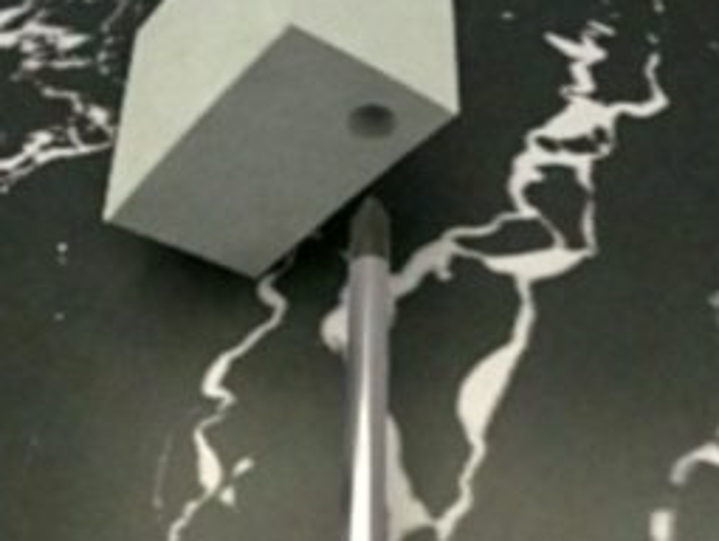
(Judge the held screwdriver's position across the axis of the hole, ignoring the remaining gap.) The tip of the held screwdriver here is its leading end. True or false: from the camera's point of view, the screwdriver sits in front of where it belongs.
False
